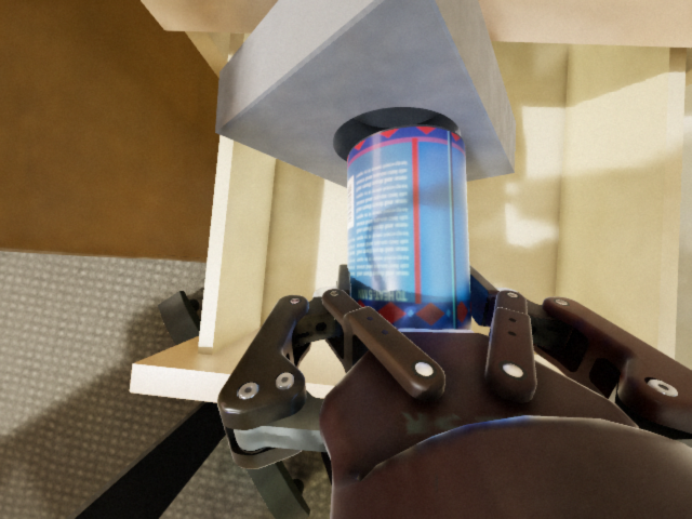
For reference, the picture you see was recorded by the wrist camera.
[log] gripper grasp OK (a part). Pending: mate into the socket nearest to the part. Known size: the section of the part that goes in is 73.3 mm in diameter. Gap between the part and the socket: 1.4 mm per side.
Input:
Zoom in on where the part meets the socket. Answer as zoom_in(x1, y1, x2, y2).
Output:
zoom_in(250, 0, 620, 370)
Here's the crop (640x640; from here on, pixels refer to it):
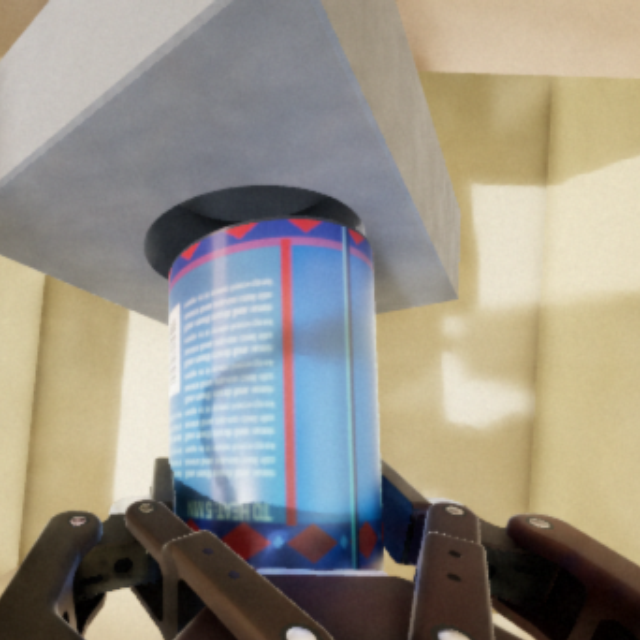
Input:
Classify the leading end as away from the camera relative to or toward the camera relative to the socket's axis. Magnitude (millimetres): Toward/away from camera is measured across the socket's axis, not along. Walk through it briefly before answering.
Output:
Leading end at (265, 273), socket at (248, 254)
Gap along the axis ≈ 2.6 mm
Pushed straight in, it lands at (265, 266)
Its miss has a component of 12.6 px away from the camera
Scale that way ≈ 1.3 px/mm
Offset = 12.6 / 1.3 = 9.7 mm
Answer: 9.7 mm away
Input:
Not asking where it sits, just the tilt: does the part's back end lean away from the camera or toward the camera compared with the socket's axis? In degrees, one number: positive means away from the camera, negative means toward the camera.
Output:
-1
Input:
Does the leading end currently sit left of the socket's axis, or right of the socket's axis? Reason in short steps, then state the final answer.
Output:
Leading end at (265, 273), socket at (248, 254)
Gap along the axis ≈ 2.6 mm
Pushed straight in, it lands at (265, 266)
Its miss has a component of 17.3 px right
Scale that way ≈ 2.76 px/mm
Offset = 17.3 / 2.76 = 6.3 mm
Answer: Right
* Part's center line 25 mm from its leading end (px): (266, 337)
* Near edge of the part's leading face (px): (270, 214)
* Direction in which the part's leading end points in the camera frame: [0.00, -1.00, 0.07]
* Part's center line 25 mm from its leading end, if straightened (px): (262, 338)
